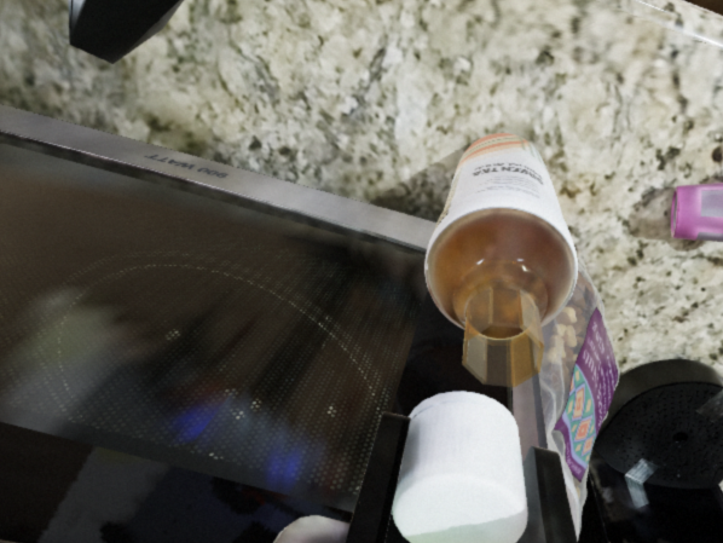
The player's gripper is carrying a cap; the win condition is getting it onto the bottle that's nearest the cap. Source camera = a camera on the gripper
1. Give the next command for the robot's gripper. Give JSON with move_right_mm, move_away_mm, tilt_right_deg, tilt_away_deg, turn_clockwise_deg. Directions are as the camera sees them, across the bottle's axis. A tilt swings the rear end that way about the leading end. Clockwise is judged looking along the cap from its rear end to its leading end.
{"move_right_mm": 10.9, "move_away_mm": -8.9, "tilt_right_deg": 0, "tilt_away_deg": -1, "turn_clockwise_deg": 0}
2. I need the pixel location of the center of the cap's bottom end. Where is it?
(461, 433)
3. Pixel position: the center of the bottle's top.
(502, 355)
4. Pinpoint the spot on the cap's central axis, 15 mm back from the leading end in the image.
(457, 483)
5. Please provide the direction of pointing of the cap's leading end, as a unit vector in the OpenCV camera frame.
[0.09, -0.46, 0.89]
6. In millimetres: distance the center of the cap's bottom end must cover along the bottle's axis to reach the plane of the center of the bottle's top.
22.6 mm
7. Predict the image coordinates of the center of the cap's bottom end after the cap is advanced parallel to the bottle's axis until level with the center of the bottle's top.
(466, 376)
